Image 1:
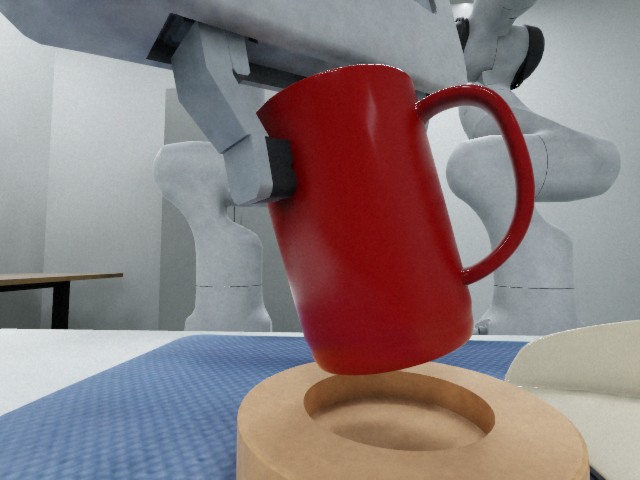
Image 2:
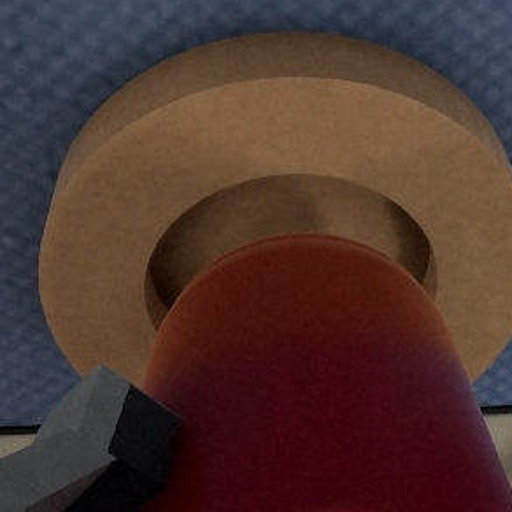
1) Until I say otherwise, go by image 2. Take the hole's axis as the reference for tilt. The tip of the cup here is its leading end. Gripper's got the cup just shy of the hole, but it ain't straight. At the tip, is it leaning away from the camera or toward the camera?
Away
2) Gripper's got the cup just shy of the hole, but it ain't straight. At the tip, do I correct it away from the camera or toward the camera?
Toward
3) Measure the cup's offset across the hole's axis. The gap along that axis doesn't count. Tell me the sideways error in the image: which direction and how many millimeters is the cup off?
Right, 1 mm
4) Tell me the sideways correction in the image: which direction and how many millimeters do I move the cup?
Left, 1 mm
